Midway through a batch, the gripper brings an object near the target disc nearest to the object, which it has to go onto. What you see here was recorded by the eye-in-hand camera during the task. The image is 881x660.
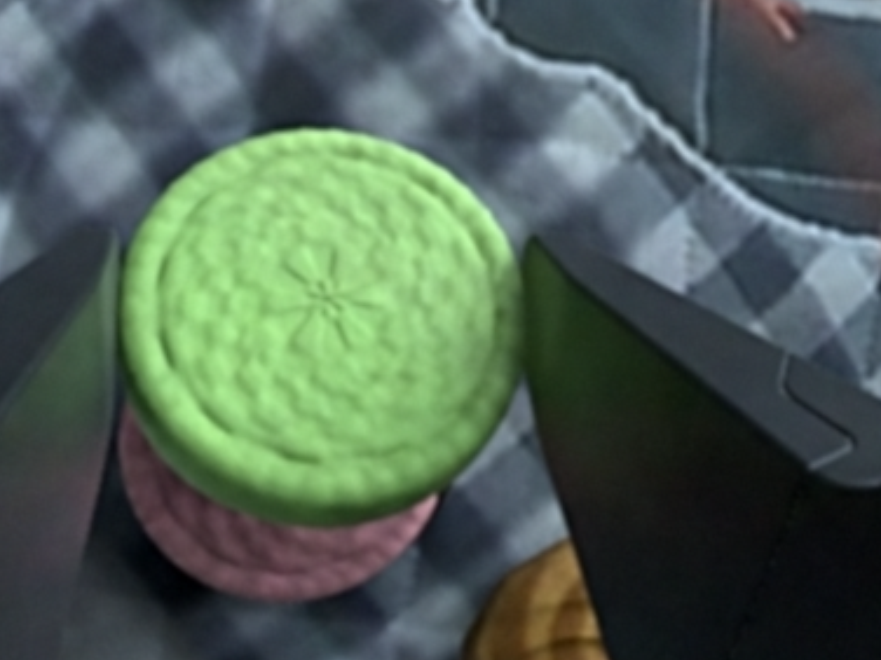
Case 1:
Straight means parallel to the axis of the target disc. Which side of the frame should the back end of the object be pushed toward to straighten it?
Left

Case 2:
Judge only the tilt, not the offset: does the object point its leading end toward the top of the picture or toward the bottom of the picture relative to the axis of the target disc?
Down

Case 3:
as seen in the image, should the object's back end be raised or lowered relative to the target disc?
it should be lowered.

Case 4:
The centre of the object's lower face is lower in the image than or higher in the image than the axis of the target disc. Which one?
Higher

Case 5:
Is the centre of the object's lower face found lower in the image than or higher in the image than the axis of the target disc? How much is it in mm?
13 mm higher

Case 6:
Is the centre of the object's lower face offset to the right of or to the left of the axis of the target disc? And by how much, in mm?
4 mm right

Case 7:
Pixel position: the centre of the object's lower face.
(317, 339)

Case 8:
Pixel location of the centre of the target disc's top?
(283, 447)

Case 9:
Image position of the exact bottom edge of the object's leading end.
(325, 530)

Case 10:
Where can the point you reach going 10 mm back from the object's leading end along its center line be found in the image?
(326, 299)

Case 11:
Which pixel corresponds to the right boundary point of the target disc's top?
(447, 444)

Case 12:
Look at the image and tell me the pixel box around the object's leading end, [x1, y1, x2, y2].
[119, 172, 508, 530]

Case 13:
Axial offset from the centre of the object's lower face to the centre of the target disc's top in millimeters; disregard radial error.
Unclear from nearly end-on: about 9 to 23 mm. A look from the side would settle it.

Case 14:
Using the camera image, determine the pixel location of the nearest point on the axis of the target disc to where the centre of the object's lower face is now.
(283, 464)

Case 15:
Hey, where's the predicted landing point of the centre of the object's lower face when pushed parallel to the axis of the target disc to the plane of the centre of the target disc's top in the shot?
(313, 334)

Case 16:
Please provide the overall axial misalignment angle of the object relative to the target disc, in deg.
25
